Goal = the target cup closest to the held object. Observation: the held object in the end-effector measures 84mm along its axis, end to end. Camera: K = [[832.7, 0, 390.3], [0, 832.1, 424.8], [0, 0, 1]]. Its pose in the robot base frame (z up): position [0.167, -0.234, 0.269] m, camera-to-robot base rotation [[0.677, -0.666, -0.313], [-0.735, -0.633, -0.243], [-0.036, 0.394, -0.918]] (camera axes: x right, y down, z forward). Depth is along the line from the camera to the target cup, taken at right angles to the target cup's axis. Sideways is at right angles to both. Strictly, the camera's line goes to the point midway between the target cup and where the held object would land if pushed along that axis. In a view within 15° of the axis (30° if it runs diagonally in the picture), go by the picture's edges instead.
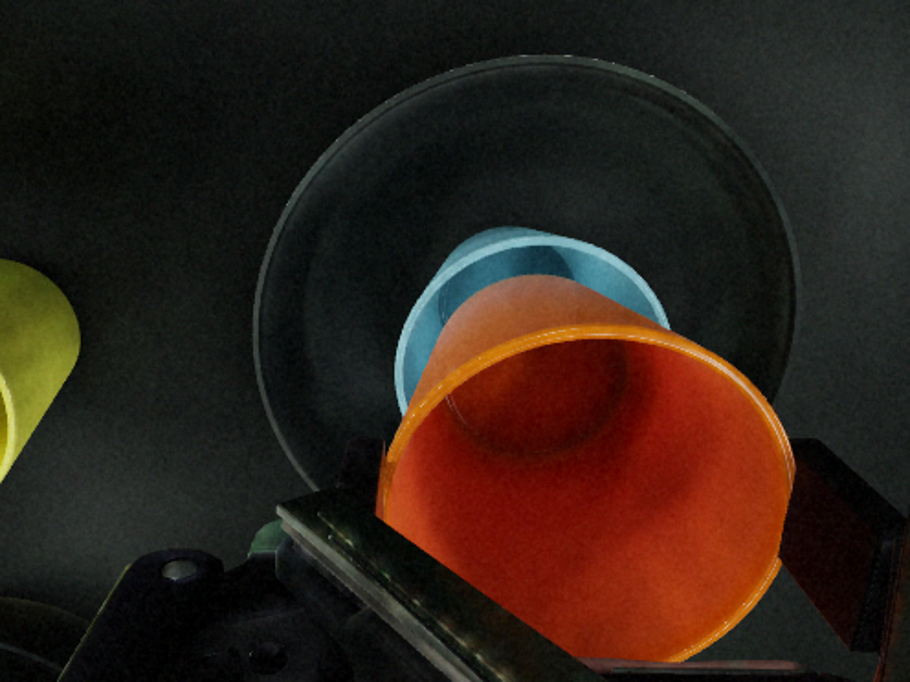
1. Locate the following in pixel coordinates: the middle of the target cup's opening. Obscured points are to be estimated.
(533, 376)
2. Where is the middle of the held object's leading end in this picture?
(530, 369)
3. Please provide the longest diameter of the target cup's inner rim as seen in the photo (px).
265 px
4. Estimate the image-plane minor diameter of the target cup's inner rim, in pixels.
243 px
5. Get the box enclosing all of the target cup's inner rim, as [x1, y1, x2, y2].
[403, 246, 666, 491]
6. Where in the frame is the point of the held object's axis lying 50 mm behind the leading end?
(556, 447)
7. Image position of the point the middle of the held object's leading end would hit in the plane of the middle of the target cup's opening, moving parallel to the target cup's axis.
(529, 367)
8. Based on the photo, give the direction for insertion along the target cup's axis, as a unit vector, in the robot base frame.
[0.00, 0.00, -1.00]
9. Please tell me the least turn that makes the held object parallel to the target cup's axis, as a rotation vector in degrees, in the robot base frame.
[-1, 1, 0]
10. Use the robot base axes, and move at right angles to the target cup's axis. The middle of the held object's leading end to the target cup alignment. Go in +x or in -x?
-x
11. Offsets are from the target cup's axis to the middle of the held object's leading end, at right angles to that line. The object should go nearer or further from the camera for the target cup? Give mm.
Further, 2.9 mm.
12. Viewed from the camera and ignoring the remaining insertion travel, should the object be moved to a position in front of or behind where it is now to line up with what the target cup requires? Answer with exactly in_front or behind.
behind
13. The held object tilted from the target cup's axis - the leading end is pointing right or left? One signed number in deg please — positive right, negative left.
0.3
